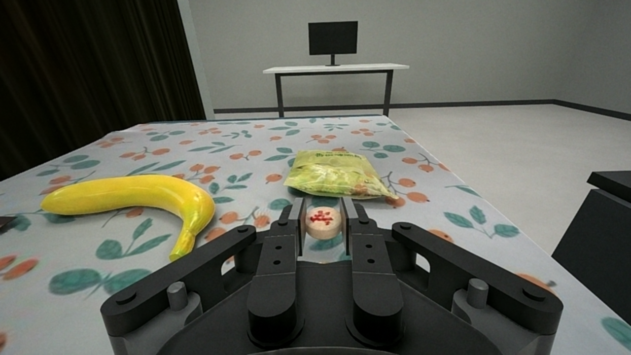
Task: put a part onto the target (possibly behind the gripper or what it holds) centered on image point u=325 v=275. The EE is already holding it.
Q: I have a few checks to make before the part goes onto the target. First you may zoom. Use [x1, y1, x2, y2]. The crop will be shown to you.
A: [270, 180, 390, 300]
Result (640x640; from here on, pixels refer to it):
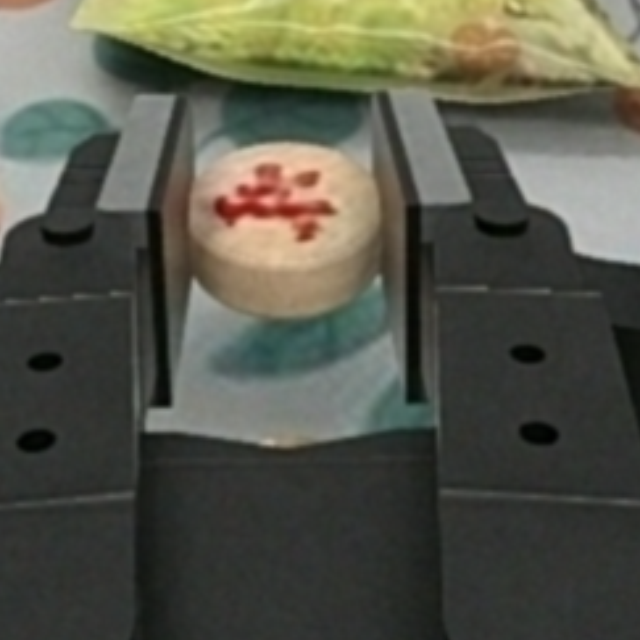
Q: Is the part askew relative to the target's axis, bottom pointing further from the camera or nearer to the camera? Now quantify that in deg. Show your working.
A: Bottom at [285, 256]
10 mm back along its center line: [283, 192]
If it were straight, that would be at [284, 192]
The difference has a component of 0.5 px further from the camera
At about 5.01 px/mm, that's 0.5 / 5.01 = 0.1 mm
Its back end leans asin(0.1 / 10) = 1° that way, so its bottom points nearer to the camera
=> nearer, 1°
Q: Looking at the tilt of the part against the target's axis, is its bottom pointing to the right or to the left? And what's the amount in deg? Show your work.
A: Bottom at [285, 256]
10 mm back along its center line: [283, 192]
If it were straight, that would be at [284, 192]
The difference has a component of 0.8 px to the left
At about 8.2 px/mm, that's 0.8 / 8.2 = 0.1 mm
Its back end leans asin(0.1 / 10) = 1° that way, so its bottom points to the right
=> right, 1°
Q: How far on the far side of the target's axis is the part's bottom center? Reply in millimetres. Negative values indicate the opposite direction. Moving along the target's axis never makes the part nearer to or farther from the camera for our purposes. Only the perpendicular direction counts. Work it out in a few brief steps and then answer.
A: Bottom at [285, 256], target at [296, 507]
Gap along the axis ≈ 28.0 mm
Pushed straight on, it lands at [288, 418]
Its miss has a component of 89.4 px further from the camera
Scale that way ≈ 6.11 px/mm
Offset = 89.4 / 6.11 = 14.6 mm
=> 14.6
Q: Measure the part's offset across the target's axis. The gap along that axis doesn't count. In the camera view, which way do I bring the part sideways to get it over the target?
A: To the right
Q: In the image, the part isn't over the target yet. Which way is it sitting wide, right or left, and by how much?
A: Left, 0.8 mm
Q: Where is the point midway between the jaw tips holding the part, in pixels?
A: [284, 185]
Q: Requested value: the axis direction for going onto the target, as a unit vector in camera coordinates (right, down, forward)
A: [0.03, 0.88, 0.47]
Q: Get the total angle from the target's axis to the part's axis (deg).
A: 1°
